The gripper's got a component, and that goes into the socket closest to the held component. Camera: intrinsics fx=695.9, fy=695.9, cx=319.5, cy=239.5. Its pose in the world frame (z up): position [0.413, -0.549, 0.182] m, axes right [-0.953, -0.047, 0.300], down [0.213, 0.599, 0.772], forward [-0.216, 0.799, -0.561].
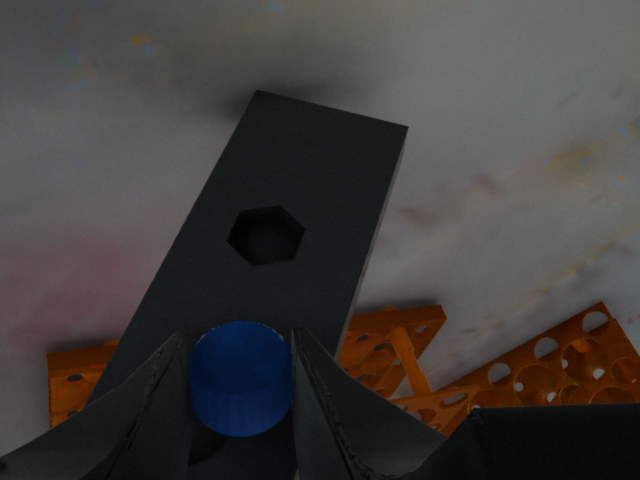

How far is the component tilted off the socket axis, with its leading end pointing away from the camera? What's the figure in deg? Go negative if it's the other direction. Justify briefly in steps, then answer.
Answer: Leading end at (242, 392)
10 mm back along its center line: (240, 363)
If it were straight, that would be at (240, 371)
The difference has a component of 8.3 px farther from the camera
At about 4.45 px/mm, that's 8.3 / 4.45 = 1.9 mm
Its back end leans asin(1.9 / 10) = 11° that way, so its leading end points closer to the camera
Final answer: -11
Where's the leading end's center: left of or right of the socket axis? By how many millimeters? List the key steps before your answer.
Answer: Leading end at (242, 392), socket at (185, 417)
Gap along the axis ≈ 22.9 mm
Pushed straight in, it lands at (246, 432)
Its miss has a component of 57.9 px right
Scale that way ≈ 4.22 px/mm
Offset = 57.9 / 4.22 = 13.7 mm
Final answer: 13.7 mm right
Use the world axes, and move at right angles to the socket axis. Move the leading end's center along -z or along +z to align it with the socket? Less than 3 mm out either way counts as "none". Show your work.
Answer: Move right ≈ -13.7 mm, along [-1.00, 0.00, 0.04]
Move farther from the camera ≈ 7.4 mm, along [-0.04, 0.00, -1.00]
z: -13.7 × 0.04 + 7.4 × -1.0 = -7.9 mm
Final answer: -z
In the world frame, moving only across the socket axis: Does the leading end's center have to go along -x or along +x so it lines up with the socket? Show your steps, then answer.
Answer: Move right ≈ -13.7 mm, along [-1.00, 0.00, 0.04]
Move farther from the camera ≈ 7.4 mm, along [-0.04, 0.00, -1.00]
x: -13.7 × -1.0 + 7.4 × -0.04 = 13.4 mm
Final answer: +x
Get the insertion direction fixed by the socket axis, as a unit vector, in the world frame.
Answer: [0.00, 1.00, 0.00]
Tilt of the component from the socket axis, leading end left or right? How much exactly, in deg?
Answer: 2 degrees left
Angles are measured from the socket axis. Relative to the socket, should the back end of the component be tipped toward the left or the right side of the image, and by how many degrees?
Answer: Toward the left side, 2 degrees
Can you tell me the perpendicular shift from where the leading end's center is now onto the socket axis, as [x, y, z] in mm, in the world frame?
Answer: [13.4, 0.0, -8.0]
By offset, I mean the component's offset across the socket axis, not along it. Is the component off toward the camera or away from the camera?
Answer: toward the camera
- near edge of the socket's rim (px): (192, 464)
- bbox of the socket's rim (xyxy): [135, 372, 234, 465]
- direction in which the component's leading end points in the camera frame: [-0.03, 0.74, 0.67]
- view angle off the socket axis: 24 degrees
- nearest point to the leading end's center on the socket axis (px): (173, 375)
